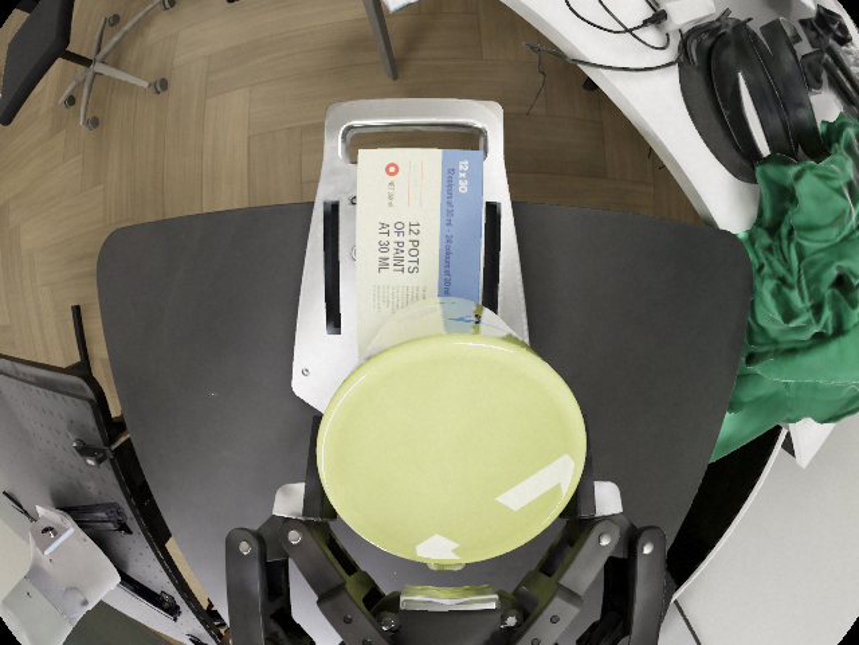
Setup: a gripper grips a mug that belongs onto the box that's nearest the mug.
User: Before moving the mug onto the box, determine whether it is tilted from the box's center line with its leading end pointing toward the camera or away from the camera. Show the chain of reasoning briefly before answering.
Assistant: Leading end at (444, 375)
50 mm back along its center line: (448, 413)
If it were straight, that would be at (448, 420)
The difference has a component of 7.4 px toward the camera
At about 2.11 px/mm, that's 7.4 / 2.11 = 3.5 mm
Its tail end leans asin(3.5 / 50) = 4° that way, so its leading end points away from the camera
Answer: away
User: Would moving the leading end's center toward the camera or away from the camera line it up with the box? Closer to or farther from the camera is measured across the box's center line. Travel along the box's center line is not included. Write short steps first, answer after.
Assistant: Leading end at (444, 375), box at (416, 325)
Gap along the axis ≈ 21.9 mm
Pushed straight on, it lands at (443, 362)
Its miss has a component of 36.0 px away from the camera
Scale that way ≈ 1.61 px/mm
Offset = 36.0 / 1.61 = 22.4 mm
Answer: toward
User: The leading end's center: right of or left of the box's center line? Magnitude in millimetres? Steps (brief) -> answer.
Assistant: Leading end at (444, 375), box at (416, 325)
Gap along the axis ≈ 21.9 mm
Pushed straight on, it lands at (443, 362)
Its miss has a component of 28.5 px right
Scale that way ≈ 1.69 px/mm
Offset = 28.5 / 1.69 = 16.9 mm
Answer: right, 16.9 mm
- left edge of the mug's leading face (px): (366, 372)
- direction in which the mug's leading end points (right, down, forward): [0.01, -0.17, 0.99]
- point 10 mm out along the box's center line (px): (415, 329)
